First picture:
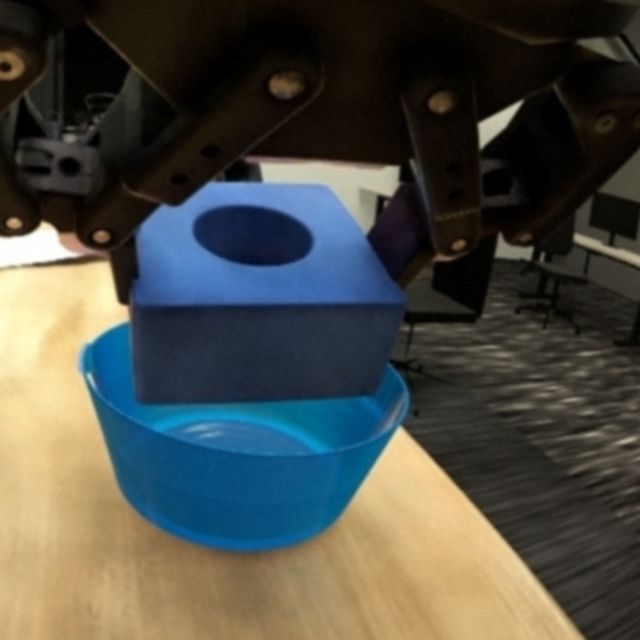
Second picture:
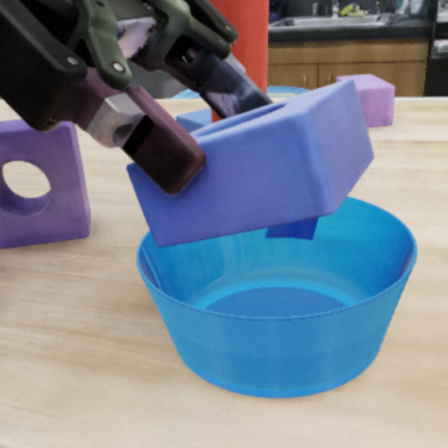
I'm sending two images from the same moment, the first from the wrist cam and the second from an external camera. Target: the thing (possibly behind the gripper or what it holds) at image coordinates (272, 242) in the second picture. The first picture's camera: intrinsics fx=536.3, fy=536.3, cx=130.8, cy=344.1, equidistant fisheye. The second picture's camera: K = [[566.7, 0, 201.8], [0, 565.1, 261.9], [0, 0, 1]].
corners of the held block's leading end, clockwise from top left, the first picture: (128, 267), (314, 265), (377, 400), (129, 409)
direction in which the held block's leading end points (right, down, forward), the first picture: [0.02, 0.76, 0.65]
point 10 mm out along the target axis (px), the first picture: (251, 339)
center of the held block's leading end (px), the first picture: (240, 324)

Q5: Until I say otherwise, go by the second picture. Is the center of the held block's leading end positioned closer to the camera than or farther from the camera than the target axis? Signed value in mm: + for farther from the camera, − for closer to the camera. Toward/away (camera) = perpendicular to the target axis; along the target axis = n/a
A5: 5.5

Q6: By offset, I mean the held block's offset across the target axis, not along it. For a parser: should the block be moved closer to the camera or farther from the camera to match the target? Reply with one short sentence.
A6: It should be moved closer to the camera.
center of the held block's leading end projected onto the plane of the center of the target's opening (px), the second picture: (272, 236)
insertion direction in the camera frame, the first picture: [-0.02, 0.92, 0.38]
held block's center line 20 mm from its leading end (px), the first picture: (246, 276)
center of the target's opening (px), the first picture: (248, 365)

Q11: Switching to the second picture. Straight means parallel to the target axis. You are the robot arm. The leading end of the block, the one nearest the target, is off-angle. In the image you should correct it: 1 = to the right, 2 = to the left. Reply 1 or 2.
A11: 2

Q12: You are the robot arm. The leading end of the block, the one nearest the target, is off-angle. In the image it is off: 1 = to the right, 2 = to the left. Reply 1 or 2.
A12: 1

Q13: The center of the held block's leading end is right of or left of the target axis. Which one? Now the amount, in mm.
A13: 0.1 mm right
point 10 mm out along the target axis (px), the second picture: (271, 221)
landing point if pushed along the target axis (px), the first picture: (235, 367)

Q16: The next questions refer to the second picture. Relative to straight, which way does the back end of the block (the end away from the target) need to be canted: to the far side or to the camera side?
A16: Camera side

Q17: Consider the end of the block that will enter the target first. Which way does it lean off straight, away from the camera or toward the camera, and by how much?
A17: Toward the camera, 9°
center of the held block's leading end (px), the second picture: (271, 202)
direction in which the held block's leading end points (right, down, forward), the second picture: [0.34, 0.90, 0.28]
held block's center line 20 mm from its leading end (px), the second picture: (256, 159)
